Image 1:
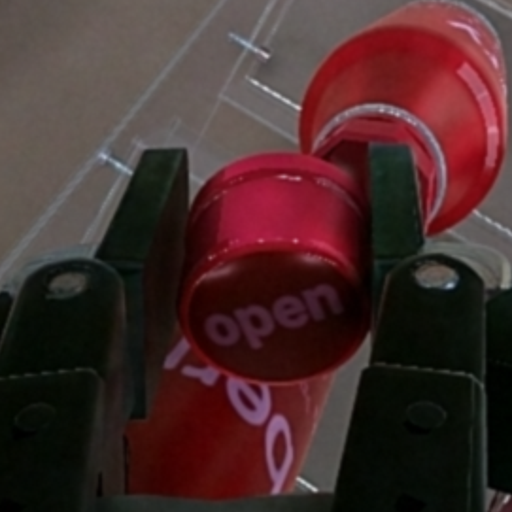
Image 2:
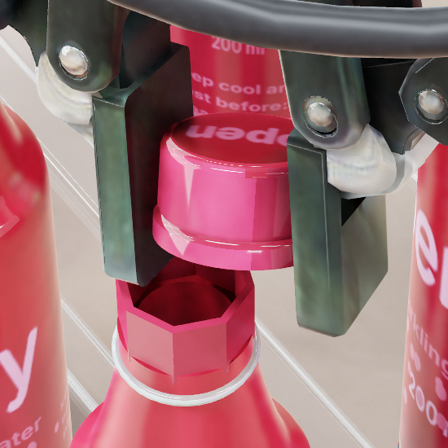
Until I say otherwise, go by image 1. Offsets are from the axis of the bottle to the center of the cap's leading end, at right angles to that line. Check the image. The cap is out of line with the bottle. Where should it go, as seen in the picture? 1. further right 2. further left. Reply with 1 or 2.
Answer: 1
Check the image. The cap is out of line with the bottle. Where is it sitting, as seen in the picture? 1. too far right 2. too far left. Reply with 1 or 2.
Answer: 2
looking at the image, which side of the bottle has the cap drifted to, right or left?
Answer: left
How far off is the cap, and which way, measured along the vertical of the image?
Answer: 0.9 mm toward the bottom
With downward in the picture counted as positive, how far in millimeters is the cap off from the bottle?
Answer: +0.9 mm
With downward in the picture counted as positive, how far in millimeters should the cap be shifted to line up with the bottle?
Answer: -0.9 mm
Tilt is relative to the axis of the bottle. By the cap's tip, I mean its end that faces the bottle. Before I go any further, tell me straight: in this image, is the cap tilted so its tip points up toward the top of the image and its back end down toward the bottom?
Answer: Yes
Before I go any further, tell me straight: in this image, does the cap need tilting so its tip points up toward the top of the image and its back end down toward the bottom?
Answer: No
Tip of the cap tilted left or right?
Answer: Left
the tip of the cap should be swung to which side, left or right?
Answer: right
